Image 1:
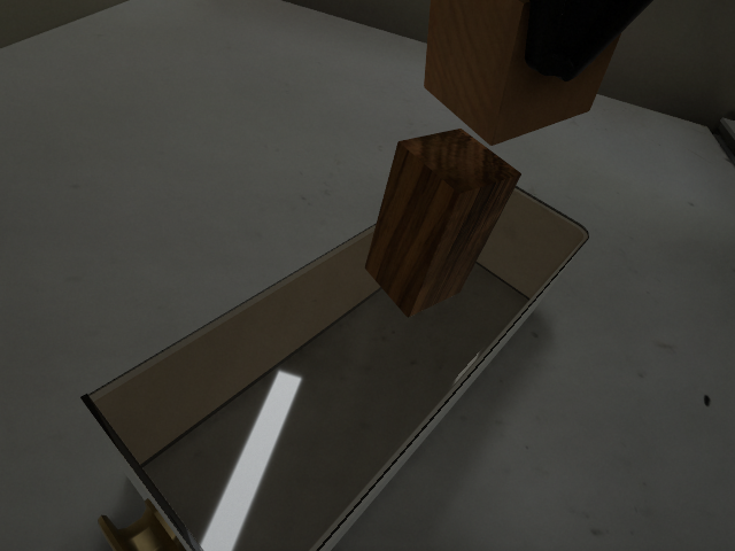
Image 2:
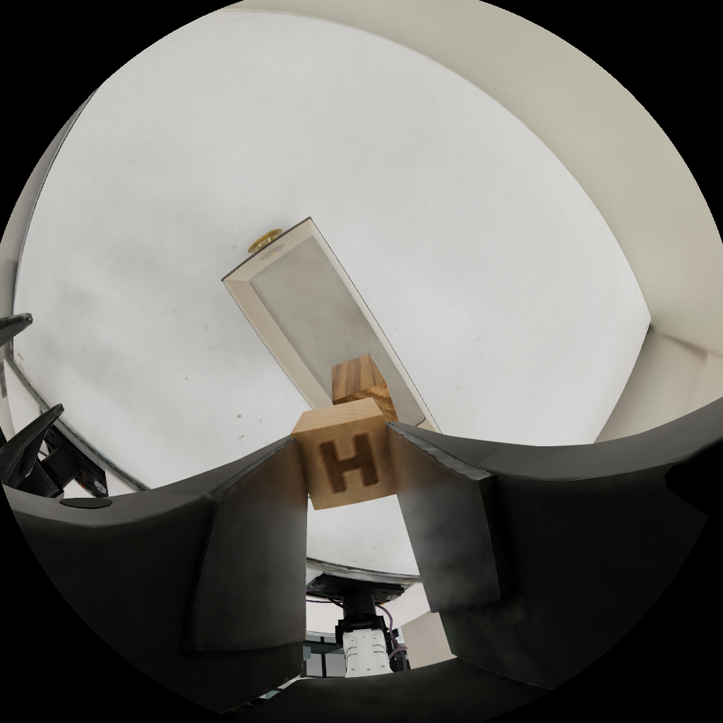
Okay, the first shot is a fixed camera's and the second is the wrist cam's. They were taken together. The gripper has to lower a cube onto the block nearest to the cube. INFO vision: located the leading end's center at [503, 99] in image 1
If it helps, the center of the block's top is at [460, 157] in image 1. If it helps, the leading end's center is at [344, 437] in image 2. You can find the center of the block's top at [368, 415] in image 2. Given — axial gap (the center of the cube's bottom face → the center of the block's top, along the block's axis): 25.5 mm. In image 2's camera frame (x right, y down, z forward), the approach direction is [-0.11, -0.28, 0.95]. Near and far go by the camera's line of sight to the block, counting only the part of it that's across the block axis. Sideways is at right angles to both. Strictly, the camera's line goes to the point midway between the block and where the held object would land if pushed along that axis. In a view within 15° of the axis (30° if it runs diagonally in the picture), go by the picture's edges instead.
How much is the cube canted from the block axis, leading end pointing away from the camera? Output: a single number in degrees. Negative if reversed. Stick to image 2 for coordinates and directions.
13.6
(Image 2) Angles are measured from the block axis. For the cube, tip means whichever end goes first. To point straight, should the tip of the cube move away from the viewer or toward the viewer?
toward
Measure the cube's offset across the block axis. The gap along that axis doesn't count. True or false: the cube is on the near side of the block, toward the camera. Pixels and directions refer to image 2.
True
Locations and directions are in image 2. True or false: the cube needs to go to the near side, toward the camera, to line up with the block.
False
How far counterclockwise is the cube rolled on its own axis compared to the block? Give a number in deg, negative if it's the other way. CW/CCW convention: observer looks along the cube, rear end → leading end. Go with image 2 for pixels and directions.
-8.4
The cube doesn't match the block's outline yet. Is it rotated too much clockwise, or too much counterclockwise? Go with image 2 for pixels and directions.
It's rotated too much clockwise.
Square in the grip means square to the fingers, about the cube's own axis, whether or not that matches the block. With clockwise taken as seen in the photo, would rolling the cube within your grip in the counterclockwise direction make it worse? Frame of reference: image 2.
Yes
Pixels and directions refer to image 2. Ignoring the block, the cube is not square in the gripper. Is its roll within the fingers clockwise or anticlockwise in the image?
Anticlockwise
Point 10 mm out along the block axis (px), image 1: [471, 128]
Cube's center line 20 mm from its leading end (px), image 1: [523, 13]
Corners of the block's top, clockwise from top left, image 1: [396, 140], [461, 127], [523, 173], [459, 194]
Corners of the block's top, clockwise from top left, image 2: [331, 401], [386, 381], [401, 427], [351, 445]
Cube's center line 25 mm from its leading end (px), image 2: [346, 461]
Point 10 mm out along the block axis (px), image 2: [370, 425]
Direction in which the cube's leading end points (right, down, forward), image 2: [-0.08, -0.05, 1.00]
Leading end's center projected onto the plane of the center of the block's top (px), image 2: [342, 410]
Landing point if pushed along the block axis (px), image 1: [467, 182]
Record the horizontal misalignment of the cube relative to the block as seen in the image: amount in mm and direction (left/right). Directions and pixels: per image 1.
5.0 mm right
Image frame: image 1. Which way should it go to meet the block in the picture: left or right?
Left
